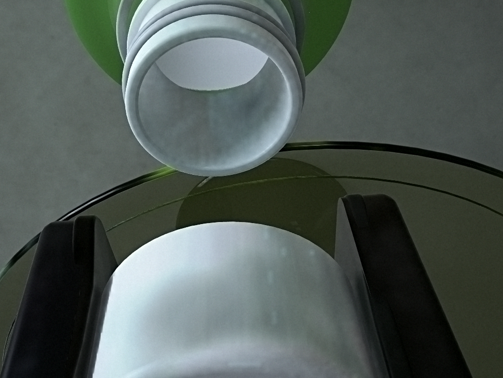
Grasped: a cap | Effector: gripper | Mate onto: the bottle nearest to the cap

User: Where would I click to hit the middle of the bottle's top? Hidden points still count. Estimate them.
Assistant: (213, 108)
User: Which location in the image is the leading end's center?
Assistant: (227, 321)
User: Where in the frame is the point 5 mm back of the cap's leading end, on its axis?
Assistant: (229, 356)
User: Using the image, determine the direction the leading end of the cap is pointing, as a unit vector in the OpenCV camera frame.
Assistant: [-0.01, -0.51, 0.86]
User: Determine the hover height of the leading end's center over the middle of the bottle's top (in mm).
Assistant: 27.2 mm
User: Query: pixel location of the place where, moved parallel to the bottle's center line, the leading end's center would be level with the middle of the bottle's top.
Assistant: (218, 176)
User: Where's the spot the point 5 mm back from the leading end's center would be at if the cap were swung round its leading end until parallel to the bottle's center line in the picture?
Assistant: (229, 358)
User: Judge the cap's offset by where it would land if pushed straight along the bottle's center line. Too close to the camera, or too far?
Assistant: Too far.
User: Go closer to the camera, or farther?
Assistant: Closer.
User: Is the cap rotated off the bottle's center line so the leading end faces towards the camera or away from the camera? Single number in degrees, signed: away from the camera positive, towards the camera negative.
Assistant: 4
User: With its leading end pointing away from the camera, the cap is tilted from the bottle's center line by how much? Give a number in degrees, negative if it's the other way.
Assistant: 4
